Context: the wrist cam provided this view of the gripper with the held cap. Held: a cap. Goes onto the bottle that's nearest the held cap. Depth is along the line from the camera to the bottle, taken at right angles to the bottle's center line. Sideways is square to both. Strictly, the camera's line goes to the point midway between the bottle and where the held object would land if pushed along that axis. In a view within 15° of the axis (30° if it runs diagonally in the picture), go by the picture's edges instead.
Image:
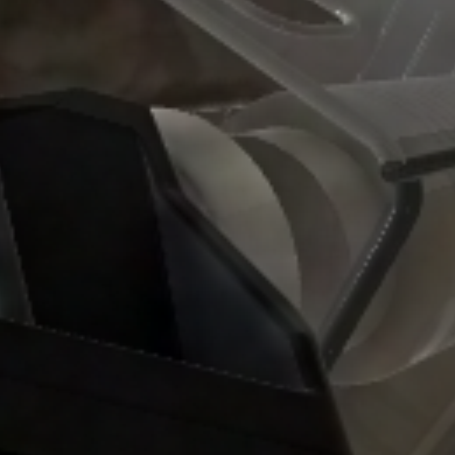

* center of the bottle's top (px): [244, 253]
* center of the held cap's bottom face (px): [173, 252]
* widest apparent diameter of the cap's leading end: 305 px
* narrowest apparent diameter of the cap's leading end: 219 px
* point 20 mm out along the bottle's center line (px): [166, 274]
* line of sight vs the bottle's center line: 38.7°
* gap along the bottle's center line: 17 mm
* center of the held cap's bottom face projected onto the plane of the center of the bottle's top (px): [239, 235]
